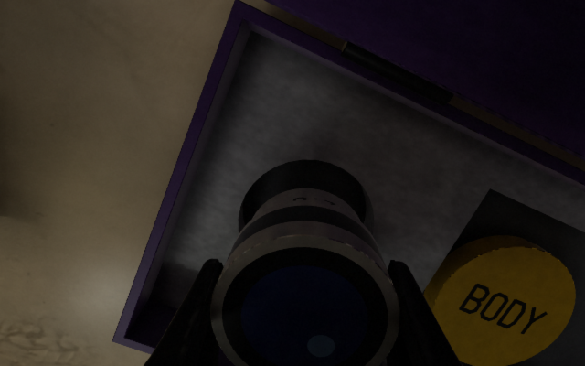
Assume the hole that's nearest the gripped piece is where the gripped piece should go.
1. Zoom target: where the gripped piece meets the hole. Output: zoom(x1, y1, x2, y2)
zoom(160, 70, 440, 350)
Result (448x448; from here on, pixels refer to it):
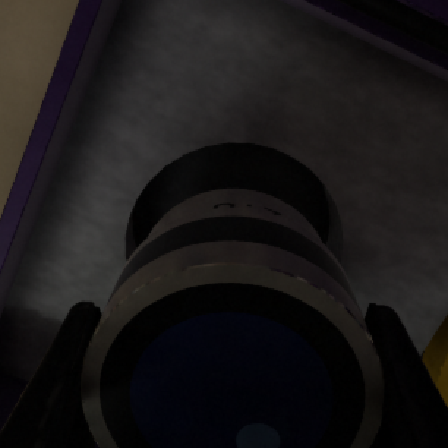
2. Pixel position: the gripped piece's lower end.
[233, 277]
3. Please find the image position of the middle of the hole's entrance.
[234, 249]
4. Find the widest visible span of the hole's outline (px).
217 px
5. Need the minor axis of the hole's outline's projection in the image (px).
199 px
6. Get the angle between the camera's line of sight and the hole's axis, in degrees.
25 degrees
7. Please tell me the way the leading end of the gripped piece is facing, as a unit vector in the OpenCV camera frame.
[0.05, -0.30, 0.95]
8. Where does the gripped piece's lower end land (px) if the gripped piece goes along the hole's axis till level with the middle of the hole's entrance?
[232, 268]
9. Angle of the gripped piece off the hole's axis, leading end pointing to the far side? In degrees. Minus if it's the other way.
0
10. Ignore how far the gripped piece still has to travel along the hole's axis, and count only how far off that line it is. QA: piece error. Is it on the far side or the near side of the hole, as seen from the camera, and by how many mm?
Far side, 5.6 mm
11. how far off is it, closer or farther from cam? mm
farther, 5.6 mm
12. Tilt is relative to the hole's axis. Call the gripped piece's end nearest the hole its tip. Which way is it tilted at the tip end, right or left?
right
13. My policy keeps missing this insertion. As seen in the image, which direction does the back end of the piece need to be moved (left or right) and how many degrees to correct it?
Right, 4 degrees
